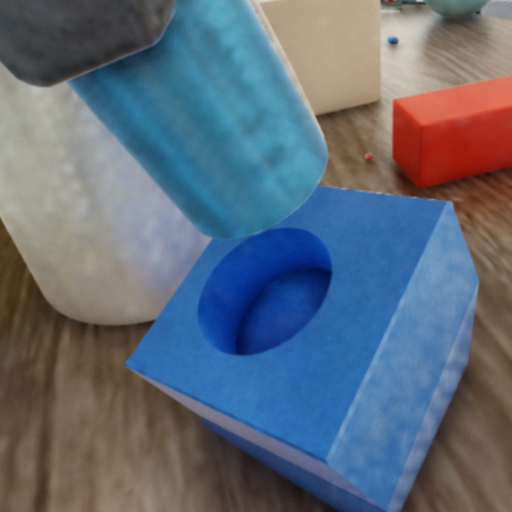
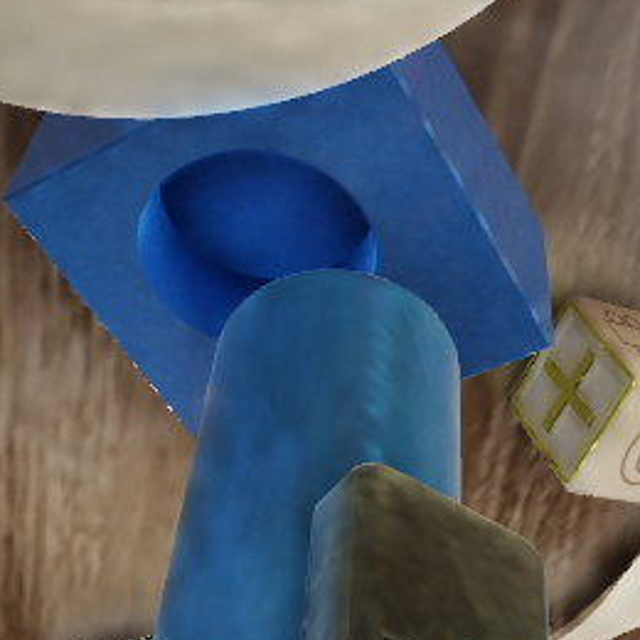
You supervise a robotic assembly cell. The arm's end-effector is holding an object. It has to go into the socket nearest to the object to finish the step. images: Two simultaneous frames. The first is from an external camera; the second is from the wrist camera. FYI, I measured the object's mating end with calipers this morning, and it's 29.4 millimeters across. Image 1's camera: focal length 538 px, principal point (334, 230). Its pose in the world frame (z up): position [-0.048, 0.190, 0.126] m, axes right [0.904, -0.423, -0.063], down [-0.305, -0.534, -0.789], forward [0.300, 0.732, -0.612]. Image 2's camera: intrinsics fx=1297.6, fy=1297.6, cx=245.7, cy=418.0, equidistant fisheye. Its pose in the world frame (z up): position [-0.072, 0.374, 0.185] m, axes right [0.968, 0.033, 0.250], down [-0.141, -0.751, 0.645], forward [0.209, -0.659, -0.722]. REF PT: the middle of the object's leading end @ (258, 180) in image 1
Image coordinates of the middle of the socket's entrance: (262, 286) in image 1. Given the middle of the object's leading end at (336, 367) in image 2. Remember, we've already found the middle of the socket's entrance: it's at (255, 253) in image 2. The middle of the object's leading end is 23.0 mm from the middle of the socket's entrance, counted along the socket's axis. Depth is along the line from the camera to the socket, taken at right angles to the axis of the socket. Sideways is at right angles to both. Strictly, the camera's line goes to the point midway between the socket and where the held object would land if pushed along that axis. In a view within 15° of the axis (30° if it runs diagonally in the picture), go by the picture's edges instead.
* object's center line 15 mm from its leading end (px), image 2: (328, 450)
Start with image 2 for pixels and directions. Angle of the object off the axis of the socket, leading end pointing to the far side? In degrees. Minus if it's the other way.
2
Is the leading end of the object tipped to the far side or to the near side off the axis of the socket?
far side
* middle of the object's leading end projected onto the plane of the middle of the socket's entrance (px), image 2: (348, 258)
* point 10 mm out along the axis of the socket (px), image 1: (239, 260)
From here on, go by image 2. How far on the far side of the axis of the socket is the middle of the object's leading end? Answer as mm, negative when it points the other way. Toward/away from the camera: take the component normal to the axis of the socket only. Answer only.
-2
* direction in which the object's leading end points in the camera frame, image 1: [0.39, 0.63, 0.67]
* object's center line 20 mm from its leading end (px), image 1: (199, 97)
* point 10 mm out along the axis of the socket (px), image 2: (246, 298)
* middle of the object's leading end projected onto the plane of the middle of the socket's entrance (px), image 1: (308, 251)
